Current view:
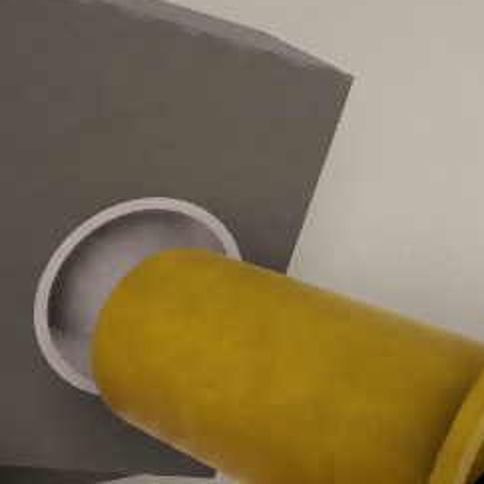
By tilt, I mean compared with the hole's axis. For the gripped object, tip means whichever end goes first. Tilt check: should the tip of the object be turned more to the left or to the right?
right
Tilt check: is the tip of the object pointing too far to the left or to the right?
left
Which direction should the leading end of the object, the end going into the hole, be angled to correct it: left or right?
right
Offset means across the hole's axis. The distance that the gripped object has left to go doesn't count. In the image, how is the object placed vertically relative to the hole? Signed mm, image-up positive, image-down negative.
-1.0 mm
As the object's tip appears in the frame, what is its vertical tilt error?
Tip tilted down
